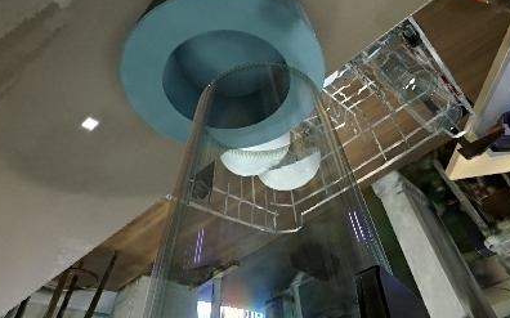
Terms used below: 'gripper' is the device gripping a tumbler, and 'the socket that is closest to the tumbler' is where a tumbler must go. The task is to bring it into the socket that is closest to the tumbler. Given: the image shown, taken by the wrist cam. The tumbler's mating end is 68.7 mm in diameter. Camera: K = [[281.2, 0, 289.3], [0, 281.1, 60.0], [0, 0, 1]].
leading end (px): (261,112)
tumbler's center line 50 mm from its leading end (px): (267,202)
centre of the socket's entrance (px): (228,85)
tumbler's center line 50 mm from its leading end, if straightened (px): (268,203)
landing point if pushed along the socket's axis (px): (259,87)
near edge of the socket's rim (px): (226,29)
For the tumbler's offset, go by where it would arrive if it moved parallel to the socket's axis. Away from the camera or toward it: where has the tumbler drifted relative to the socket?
Away from it
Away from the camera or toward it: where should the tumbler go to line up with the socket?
Toward it
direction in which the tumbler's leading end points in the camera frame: [-0.13, -0.55, 0.83]
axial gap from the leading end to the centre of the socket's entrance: 20.5 mm
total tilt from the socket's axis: 0°
